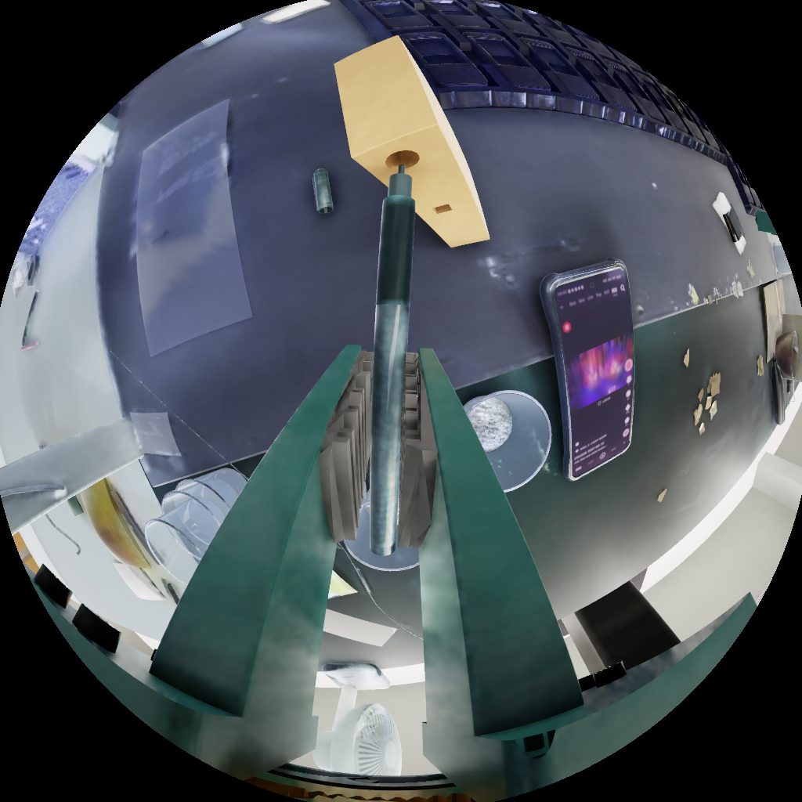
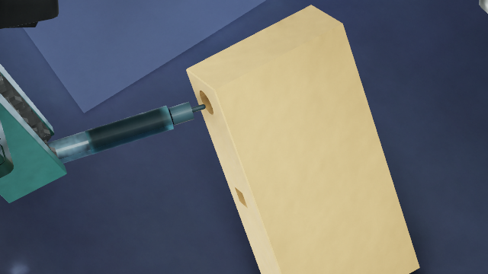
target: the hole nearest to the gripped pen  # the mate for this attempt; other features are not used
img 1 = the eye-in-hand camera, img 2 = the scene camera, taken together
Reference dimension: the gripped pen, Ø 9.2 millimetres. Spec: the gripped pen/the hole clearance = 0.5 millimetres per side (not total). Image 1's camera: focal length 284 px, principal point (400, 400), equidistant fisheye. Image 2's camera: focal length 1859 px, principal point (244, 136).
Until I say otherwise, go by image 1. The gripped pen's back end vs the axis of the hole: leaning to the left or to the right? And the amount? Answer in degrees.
left, 14°
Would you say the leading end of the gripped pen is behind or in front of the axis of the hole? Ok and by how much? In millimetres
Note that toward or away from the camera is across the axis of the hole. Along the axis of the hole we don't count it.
behind, 1.9 mm
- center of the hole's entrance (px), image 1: (402, 160)
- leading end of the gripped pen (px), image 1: (401, 164)
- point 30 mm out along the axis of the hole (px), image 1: (423, 246)
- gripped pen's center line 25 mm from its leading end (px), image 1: (396, 235)
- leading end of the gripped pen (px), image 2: (205, 105)
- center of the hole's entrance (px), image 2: (206, 102)
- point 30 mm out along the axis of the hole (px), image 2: (135, 139)
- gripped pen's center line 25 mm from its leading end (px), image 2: (141, 126)
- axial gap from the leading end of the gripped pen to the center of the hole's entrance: 0.4 mm
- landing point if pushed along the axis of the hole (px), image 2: (206, 105)
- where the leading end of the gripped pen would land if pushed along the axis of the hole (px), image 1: (401, 163)
